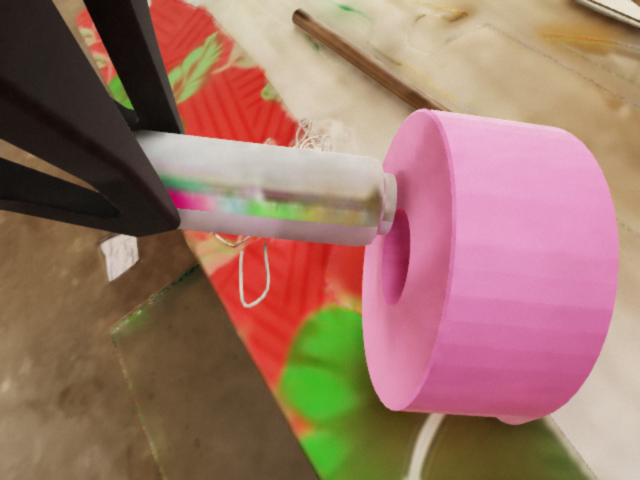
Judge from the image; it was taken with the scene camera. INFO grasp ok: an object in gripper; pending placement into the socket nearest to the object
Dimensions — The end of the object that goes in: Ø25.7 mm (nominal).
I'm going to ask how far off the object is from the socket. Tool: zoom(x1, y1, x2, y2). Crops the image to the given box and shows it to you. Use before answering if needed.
zoom(130, 90, 490, 450)
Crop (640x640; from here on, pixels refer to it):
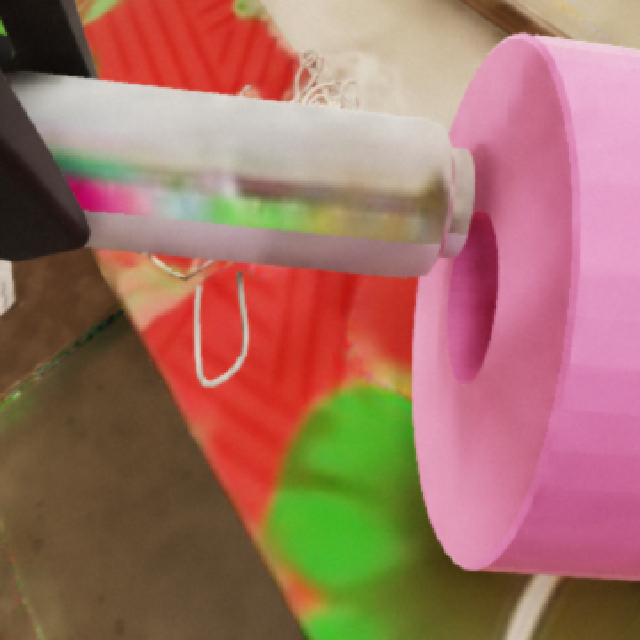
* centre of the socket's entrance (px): (470, 297)
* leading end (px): (459, 204)
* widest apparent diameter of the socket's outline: 176 px
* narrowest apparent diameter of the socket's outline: 49 px
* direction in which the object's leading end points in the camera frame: [0.99, 0.10, 0.11]
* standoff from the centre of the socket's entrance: 2.3 mm
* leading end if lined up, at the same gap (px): (456, 295)
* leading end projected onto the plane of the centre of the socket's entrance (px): (472, 205)
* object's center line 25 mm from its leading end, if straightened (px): (306, 186)

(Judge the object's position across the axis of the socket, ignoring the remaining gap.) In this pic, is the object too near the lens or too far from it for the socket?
Too far

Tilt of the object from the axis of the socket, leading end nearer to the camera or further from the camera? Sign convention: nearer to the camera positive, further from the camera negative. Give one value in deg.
0

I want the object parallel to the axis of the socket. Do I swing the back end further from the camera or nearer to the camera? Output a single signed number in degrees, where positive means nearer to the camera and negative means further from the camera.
0

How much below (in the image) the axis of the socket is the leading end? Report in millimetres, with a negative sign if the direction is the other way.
-14.6

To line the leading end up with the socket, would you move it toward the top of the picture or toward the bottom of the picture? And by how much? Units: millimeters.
14.6 mm down

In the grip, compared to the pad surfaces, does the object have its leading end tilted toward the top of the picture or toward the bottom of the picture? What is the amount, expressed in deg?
1 degree down
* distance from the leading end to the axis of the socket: 15.4 mm
